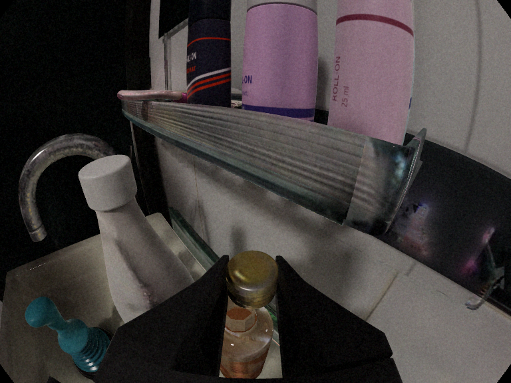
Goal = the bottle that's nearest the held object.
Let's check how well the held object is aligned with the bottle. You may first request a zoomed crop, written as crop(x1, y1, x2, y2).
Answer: crop(170, 240, 290, 360)
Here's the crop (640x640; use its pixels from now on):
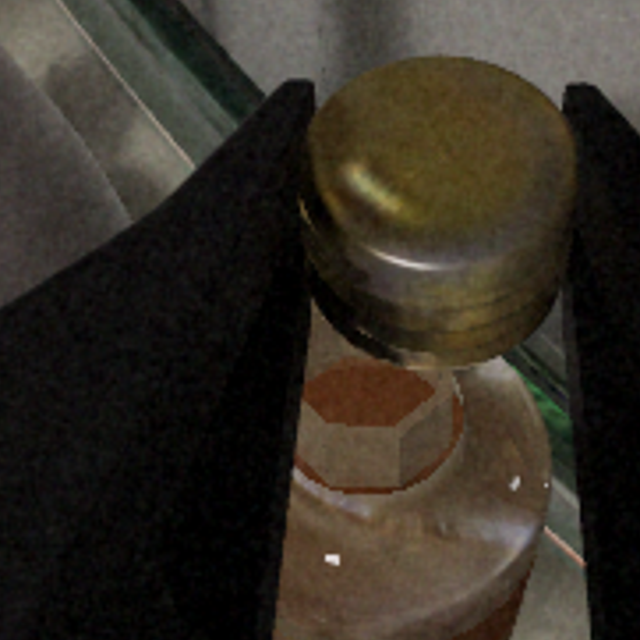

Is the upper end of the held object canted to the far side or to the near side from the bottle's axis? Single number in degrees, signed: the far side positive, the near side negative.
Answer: -5

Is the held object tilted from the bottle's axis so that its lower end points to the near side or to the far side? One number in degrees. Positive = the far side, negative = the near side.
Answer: 5

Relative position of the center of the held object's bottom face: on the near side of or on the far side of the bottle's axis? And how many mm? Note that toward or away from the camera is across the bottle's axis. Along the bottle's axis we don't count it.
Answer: Far side, 2 mm

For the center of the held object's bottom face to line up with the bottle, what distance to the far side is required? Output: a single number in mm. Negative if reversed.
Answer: -2

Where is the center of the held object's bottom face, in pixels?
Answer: [433, 255]

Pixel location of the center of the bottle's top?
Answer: [363, 359]

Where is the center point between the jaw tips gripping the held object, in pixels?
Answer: [438, 128]

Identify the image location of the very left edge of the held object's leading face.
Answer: [303, 255]

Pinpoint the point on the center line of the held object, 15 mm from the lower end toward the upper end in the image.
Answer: [437, 172]

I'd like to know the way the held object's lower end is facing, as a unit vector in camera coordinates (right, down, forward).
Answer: [-0.04, 0.83, 0.55]

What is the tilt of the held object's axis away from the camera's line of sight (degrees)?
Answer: 30 degrees

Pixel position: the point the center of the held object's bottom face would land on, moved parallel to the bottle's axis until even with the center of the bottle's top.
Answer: [432, 340]

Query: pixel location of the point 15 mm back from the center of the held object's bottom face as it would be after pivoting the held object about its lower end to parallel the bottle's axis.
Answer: [435, 162]
